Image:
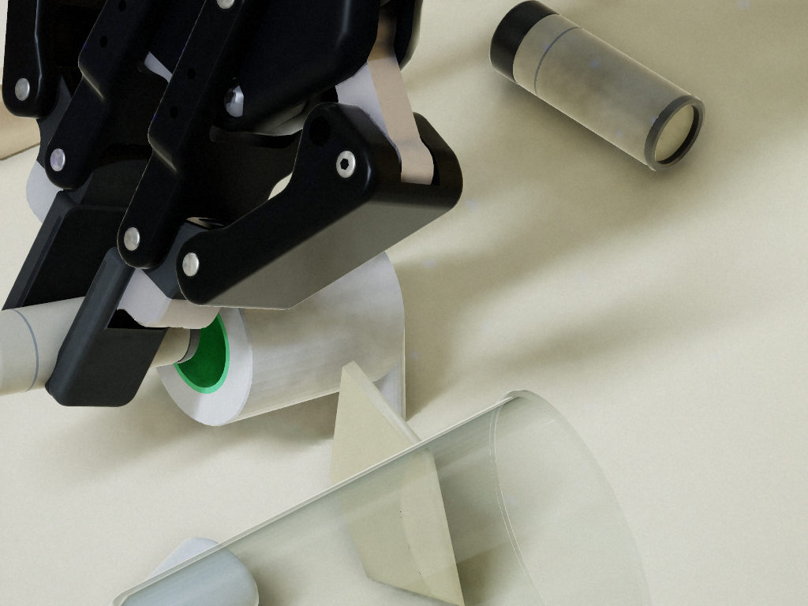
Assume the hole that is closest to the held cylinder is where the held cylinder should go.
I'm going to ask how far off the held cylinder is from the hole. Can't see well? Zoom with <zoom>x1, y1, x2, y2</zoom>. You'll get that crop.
<zoom>0, 110, 360, 470</zoom>
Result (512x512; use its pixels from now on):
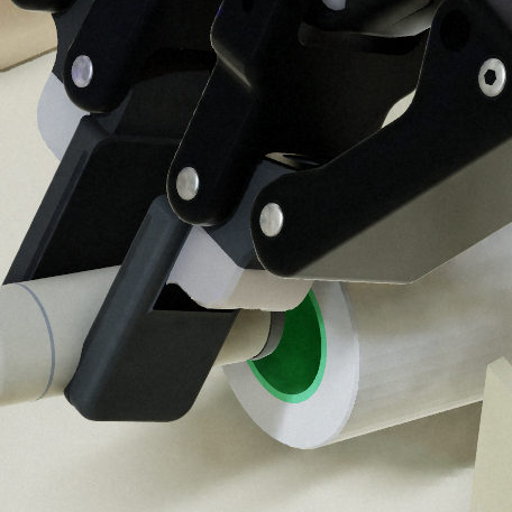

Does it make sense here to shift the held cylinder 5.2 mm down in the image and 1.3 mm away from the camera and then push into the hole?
Not yet. Tilt the held cylinder's tail end 4° down in the image, pivoting on its leading end. Then make that move, and slide it straight in.
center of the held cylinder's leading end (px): [254, 300]
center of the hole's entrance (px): [279, 327]
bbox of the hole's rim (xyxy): [239, 260, 321, 394]
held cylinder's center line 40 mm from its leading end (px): [32, 340]
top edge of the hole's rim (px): [262, 261]
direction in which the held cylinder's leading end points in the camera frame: [0.79, -0.15, 0.60]
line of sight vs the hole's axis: 56°
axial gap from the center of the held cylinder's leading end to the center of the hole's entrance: 4.3 mm
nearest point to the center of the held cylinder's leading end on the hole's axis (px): [257, 333]
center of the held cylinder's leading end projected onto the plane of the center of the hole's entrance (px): [276, 294]
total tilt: 4°
